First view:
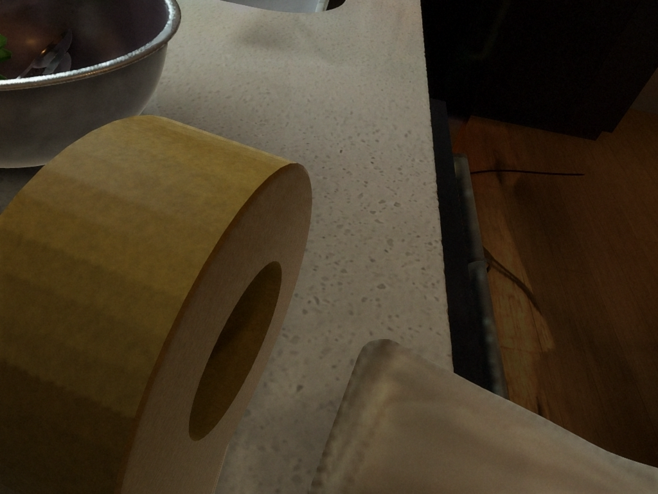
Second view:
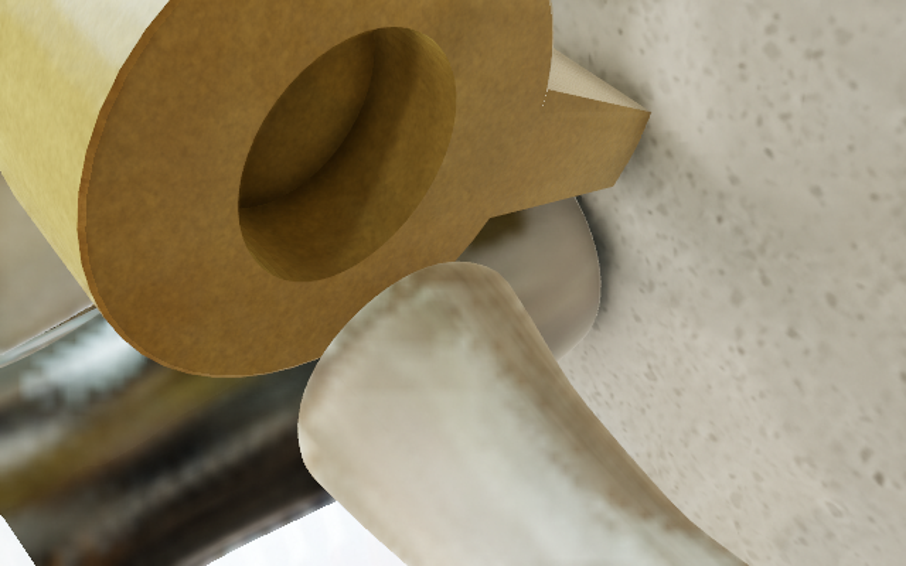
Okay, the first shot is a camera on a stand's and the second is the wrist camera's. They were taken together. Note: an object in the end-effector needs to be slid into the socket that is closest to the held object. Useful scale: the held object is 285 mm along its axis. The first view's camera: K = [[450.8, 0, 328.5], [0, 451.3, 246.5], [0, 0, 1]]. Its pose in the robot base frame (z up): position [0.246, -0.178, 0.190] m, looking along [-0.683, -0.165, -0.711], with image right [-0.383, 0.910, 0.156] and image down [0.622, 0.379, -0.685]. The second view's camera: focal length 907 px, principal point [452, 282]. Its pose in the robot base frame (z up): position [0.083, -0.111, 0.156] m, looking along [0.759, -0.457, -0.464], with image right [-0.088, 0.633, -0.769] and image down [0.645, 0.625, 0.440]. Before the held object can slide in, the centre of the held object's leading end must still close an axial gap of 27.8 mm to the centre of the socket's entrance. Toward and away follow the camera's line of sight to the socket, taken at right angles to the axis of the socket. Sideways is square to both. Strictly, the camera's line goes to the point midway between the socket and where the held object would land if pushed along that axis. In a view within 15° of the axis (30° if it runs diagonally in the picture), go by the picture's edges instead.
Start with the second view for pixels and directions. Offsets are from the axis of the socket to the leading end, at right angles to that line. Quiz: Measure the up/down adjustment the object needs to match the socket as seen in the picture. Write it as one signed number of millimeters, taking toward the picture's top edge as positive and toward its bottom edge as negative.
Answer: +19.8 mm
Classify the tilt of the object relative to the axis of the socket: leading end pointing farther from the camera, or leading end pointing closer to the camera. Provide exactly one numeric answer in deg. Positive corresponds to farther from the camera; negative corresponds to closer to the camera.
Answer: 0
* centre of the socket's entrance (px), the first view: [242, 346]
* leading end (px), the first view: [328, 433]
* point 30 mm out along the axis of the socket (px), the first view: [352, 390]
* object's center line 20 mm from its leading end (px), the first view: [423, 473]
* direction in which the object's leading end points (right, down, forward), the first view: [-0.93, -0.34, 0.13]
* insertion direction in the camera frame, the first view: [-0.93, -0.34, 0.12]
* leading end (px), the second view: [391, 361]
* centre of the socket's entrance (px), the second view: [354, 164]
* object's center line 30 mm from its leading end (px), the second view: [511, 486]
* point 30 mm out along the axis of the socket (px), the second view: [464, 262]
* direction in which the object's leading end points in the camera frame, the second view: [-0.64, -0.59, 0.50]
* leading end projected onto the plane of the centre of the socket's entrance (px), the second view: [299, 265]
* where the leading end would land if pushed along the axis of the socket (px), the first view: [205, 381]
